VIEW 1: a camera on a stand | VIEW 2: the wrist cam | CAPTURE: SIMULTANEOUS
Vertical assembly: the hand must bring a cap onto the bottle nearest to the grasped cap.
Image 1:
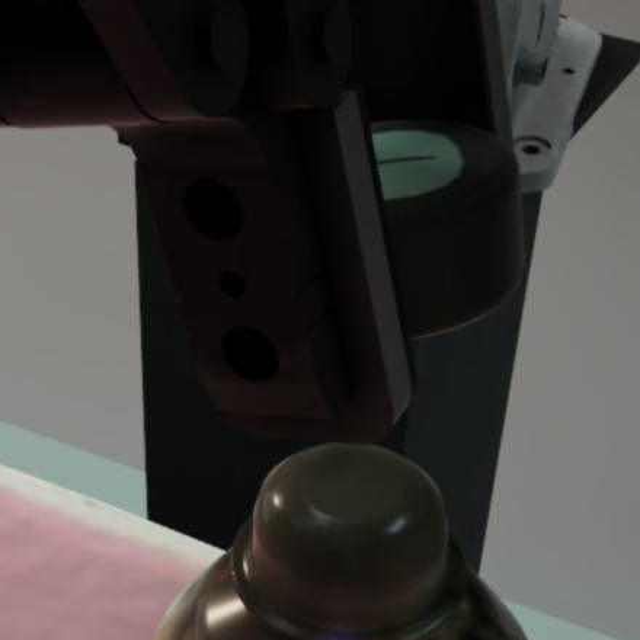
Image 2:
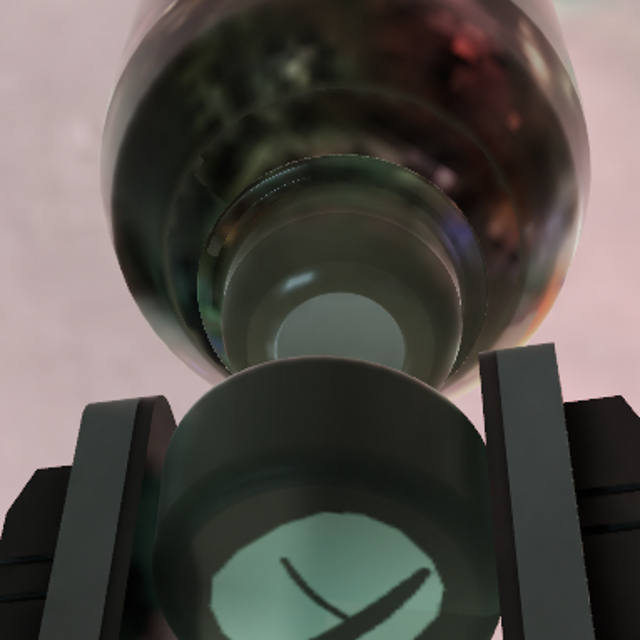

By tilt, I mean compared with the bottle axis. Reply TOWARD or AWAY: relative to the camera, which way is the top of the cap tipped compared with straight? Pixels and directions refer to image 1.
AWAY
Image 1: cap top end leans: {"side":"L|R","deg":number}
{"side":"L","deg":8.4}
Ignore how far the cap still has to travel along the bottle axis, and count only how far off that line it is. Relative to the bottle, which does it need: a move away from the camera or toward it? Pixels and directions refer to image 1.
away
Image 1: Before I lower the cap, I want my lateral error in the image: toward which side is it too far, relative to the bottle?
The right.
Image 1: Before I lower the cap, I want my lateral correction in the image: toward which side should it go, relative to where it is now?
The left.
